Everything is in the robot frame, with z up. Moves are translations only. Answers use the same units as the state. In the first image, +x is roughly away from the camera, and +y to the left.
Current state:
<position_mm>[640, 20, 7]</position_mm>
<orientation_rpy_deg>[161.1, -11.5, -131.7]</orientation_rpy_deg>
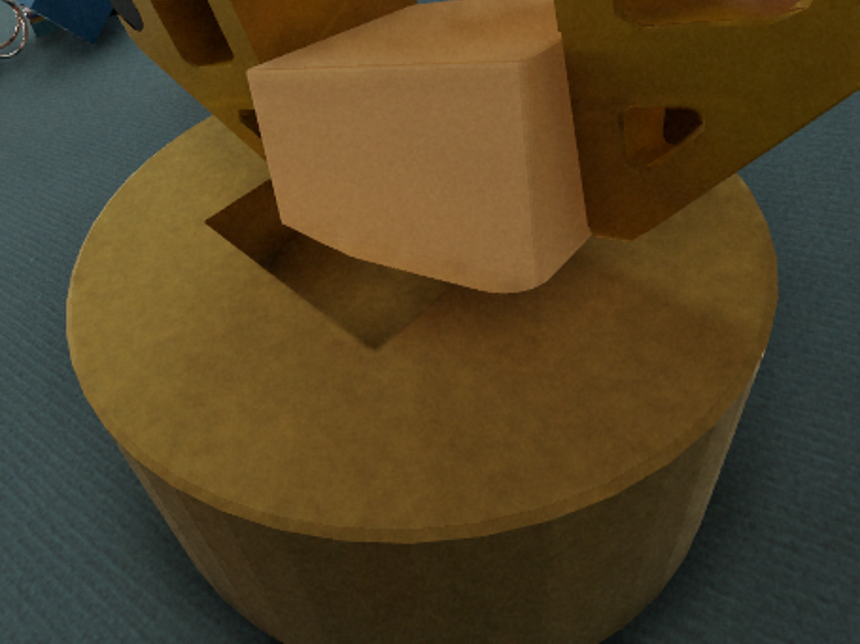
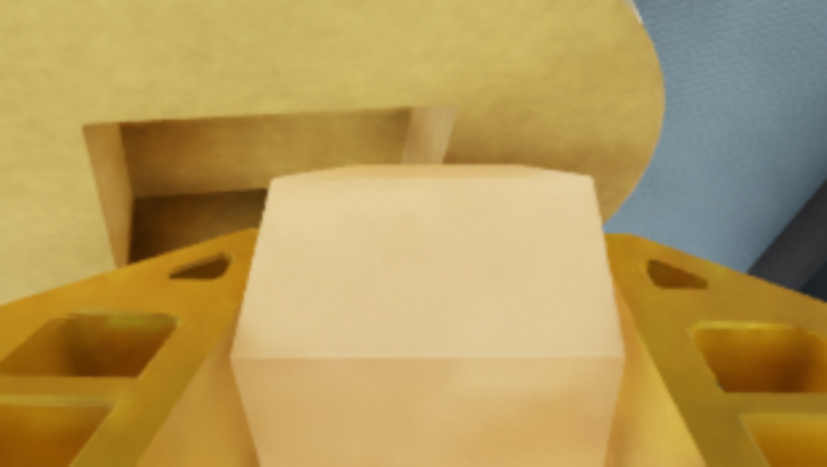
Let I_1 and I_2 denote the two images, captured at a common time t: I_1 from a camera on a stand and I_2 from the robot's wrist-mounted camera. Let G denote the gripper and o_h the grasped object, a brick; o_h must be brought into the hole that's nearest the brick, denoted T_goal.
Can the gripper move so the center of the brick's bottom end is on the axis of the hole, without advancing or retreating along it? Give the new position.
[654, 31, 7]
